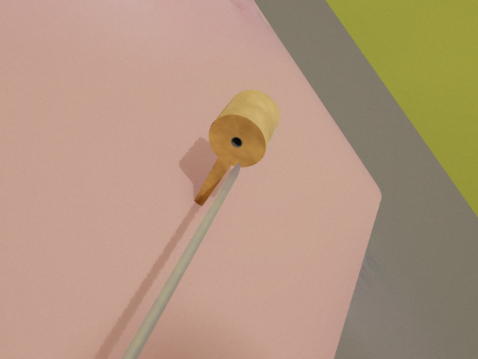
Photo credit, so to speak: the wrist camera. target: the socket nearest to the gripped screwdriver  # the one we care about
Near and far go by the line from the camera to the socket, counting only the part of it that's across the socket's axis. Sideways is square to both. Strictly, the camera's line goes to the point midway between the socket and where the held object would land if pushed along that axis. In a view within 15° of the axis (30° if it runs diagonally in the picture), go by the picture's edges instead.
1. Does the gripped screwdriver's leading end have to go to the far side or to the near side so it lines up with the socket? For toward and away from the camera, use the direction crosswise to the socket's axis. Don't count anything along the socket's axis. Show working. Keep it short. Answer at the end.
Leading end at (239, 164), socket at (236, 142)
Gap along the axis ≈ 2.8 mm
Pushed straight in, it lands at (241, 161)
Its miss has a component of 13.9 px to the far side
Scale that way ≈ 1.67 px/mm
Offset = 13.9 / 1.67 = 8.3 mm
So: near side
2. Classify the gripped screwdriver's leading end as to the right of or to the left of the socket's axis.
right
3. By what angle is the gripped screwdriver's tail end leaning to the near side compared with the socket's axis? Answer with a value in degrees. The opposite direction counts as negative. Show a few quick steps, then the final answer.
Leading end at (239, 164)
50 mm back along its center line: (201, 231)
If it were straight, that would be at (200, 232)
The difference has a component of 1.4 px to the near side
At about 1.73 px/mm, that's 1.4 / 1.73 = 0.8 mm
Its tail end leans asin(0.8 / 50) = 1° that way, so its leading end points to the far side
So: 1
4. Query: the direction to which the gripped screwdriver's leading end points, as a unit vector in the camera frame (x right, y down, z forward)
[0.29, -0.55, 0.78]
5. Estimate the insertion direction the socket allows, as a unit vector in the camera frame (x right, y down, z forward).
[0.30, -0.56, 0.77]
